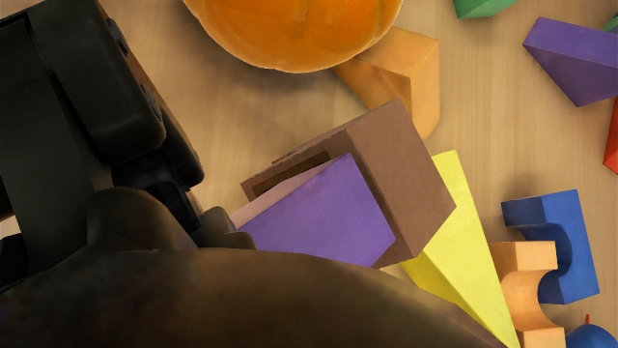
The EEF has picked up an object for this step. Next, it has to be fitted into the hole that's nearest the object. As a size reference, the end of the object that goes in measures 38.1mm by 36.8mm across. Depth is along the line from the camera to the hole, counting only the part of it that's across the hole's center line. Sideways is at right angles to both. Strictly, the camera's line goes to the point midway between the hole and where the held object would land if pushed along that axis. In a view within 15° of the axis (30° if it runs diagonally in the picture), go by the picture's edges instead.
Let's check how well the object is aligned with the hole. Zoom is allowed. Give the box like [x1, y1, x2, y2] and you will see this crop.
[220, 18, 550, 348]
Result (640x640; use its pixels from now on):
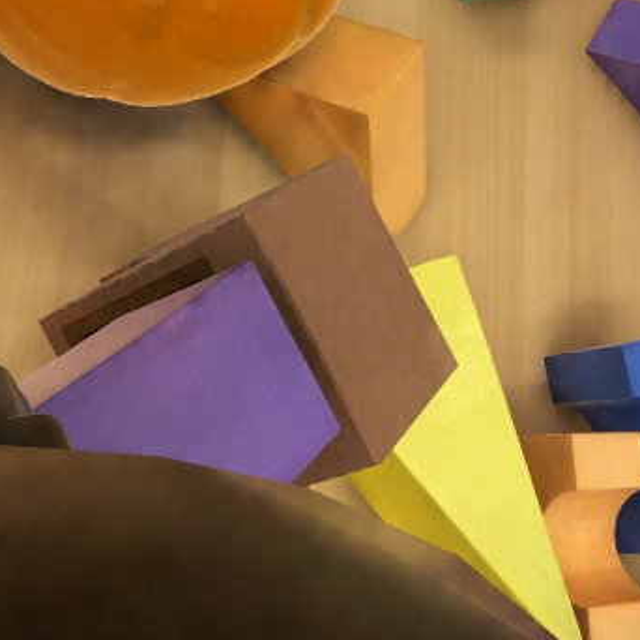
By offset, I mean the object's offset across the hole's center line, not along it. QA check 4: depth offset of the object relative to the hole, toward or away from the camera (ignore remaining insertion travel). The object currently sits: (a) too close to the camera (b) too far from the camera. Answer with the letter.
a
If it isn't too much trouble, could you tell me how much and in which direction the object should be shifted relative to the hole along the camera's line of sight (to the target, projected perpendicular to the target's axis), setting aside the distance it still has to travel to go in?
24.6 mm away from the camera
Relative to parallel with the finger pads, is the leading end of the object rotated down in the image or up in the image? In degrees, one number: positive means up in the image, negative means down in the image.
2
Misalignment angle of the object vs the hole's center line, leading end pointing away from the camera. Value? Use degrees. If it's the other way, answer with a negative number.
-4
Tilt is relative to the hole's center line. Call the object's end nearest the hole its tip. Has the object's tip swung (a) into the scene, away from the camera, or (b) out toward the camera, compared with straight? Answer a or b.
b
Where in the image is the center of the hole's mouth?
(176, 383)
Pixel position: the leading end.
(225, 370)
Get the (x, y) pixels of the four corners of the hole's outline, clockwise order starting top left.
(78, 337), (199, 277), (283, 432), (155, 476)
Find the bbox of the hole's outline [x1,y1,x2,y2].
[78, 277, 283, 476]
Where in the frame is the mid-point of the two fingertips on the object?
(5, 536)
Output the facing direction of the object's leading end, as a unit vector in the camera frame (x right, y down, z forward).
[0.55, -0.38, 0.74]
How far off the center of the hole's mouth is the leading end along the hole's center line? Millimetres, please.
14.8 mm
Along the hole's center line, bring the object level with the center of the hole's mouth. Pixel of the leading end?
(259, 342)
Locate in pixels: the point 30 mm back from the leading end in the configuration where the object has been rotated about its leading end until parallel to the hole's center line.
(144, 436)
